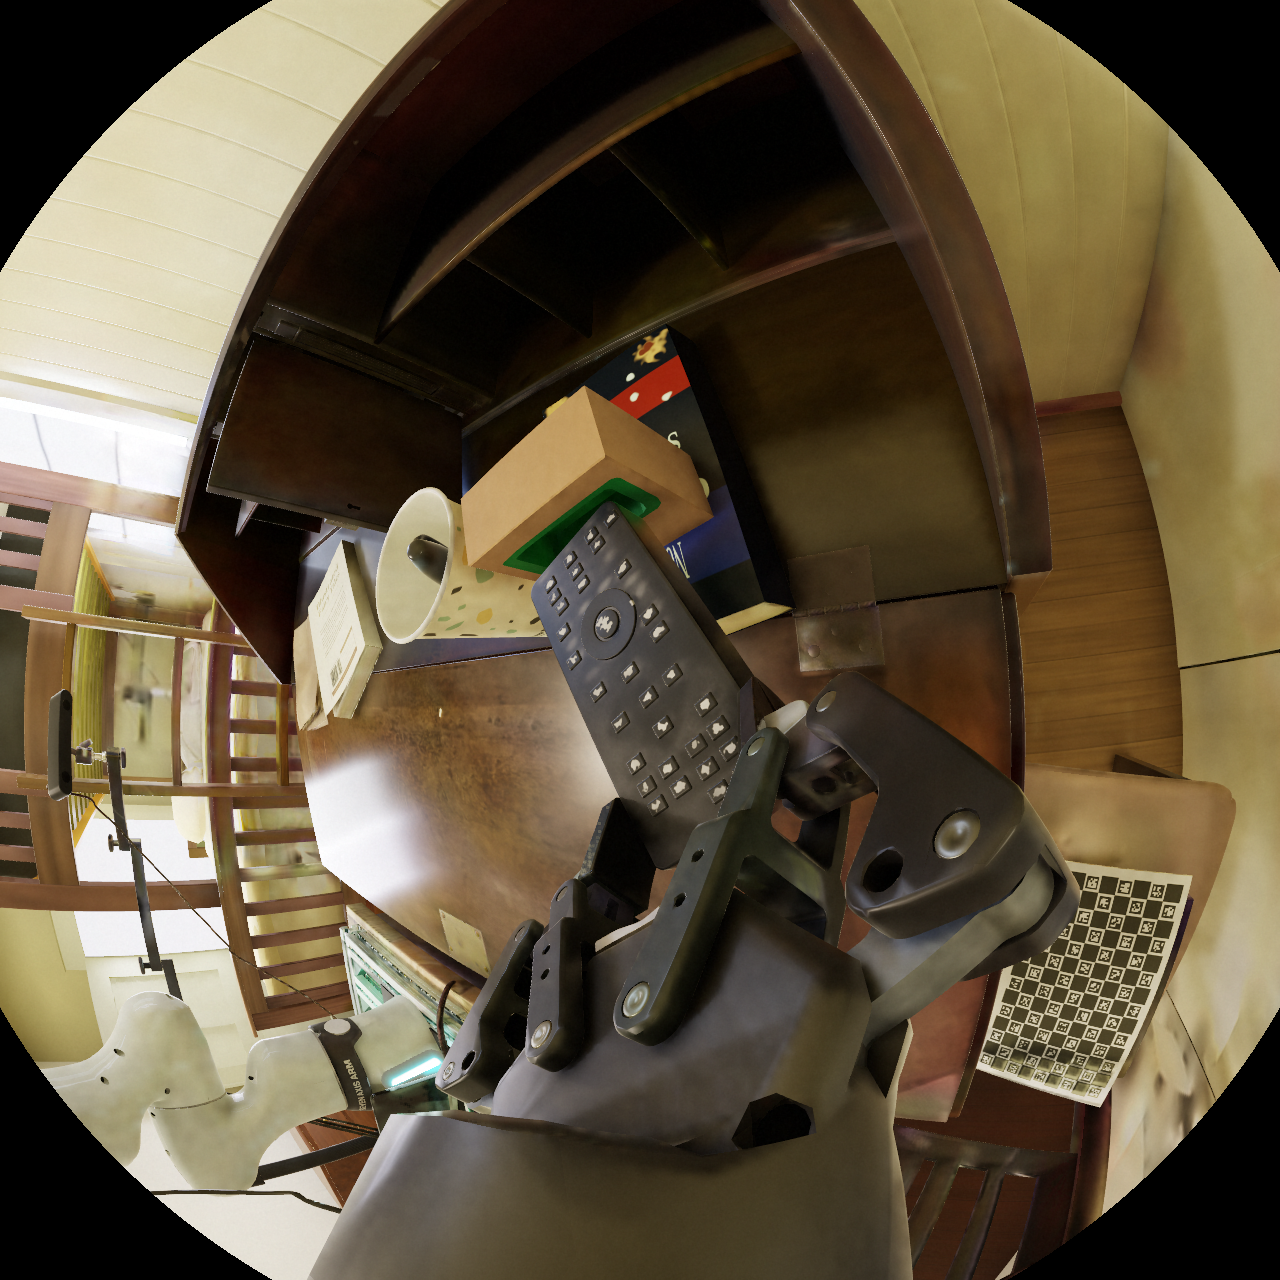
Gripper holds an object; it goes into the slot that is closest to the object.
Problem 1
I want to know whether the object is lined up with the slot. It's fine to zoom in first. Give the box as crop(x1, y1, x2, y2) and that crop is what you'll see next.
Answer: crop(340, 460, 870, 990)
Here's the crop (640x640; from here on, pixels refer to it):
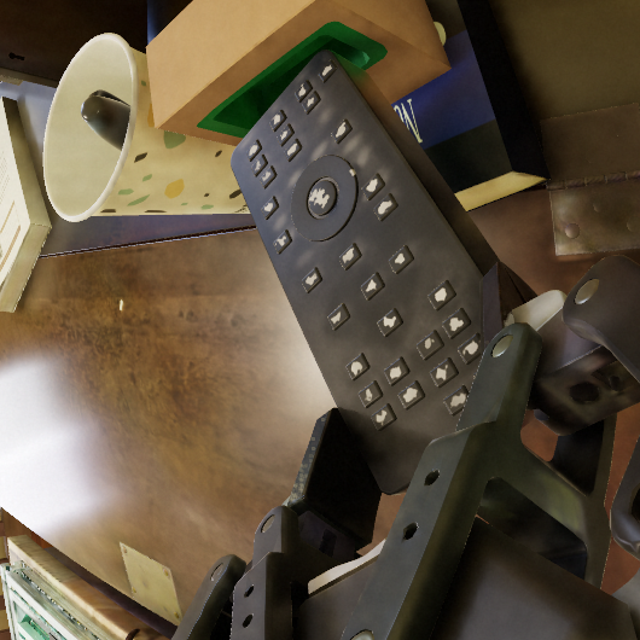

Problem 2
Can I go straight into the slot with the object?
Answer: No. Tilt the object's back end 11 degrees to the left and 17 degrees further from the camera, pivoting on its leading end. Then guide it straight in.

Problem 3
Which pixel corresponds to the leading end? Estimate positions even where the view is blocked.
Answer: (295, 112)

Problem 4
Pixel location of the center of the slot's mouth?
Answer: (289, 88)

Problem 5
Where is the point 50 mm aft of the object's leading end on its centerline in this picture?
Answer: (350, 211)

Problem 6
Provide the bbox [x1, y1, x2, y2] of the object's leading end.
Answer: [228, 46, 363, 170]

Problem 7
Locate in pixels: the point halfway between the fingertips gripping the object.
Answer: (429, 360)

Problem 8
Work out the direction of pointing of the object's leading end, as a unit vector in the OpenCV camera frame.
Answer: [-0.42, -0.73, 0.55]

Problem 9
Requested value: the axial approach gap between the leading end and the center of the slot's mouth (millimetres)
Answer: 10.5 mm

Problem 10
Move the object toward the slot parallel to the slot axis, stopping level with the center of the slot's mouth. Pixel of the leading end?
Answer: (289, 88)

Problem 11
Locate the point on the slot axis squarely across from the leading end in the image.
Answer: (295, 112)
